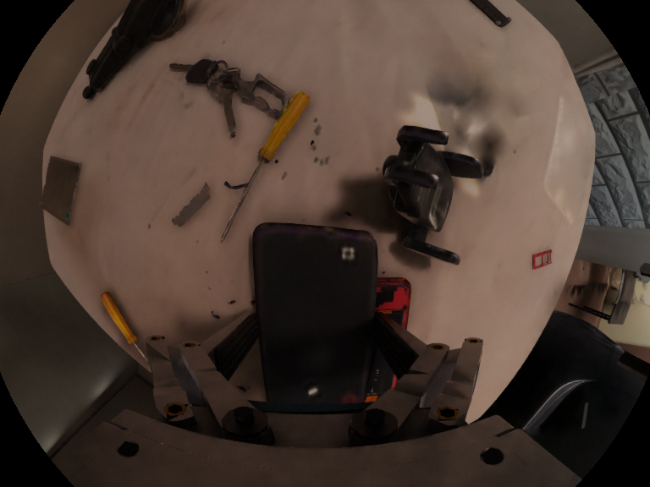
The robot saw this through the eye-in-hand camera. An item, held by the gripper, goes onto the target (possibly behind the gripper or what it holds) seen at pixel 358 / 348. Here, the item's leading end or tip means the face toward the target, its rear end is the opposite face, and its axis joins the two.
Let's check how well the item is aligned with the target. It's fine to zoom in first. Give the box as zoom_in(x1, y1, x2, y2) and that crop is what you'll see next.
zoom_in(160, 120, 470, 430)
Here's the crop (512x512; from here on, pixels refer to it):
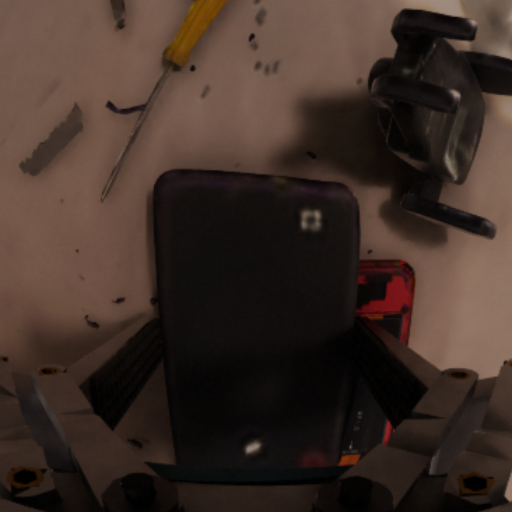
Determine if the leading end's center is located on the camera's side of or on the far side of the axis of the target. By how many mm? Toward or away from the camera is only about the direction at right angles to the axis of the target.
Camera's side, 17.5 mm
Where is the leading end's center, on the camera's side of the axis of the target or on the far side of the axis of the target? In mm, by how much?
Camera's side, 17.5 mm
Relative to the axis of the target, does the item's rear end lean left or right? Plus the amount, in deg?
Left, 1°
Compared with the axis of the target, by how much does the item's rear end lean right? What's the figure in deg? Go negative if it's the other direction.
-1
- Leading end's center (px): [255, 367]
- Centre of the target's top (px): [328, 376]
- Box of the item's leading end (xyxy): [153, 169, 363, 493]
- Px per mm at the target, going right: 2.1
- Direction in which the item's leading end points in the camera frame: [-0.02, -0.10, 0.99]
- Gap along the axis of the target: 10.5 mm
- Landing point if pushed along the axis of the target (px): [255, 356]
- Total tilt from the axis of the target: 1°
